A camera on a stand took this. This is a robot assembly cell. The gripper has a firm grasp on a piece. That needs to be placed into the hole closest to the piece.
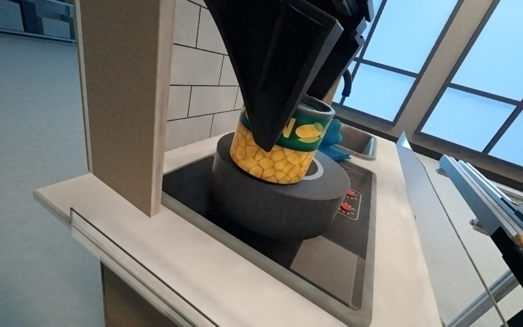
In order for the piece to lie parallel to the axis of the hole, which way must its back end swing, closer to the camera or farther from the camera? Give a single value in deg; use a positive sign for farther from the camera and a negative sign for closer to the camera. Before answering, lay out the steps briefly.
If it were straight, the piece would be seen about 65° from end-on
It's seen about 64° from end-on
Its back end leans 65 - 64 = 1° closer to the camera, so its lower end points farther from the camera
Answer: +1
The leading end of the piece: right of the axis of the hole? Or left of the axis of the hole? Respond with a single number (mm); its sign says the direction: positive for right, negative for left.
-13.0
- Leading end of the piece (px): x=267, y=160
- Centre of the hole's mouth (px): x=284, y=157
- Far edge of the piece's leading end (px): x=273, y=146
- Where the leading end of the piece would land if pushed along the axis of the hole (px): x=266, y=164
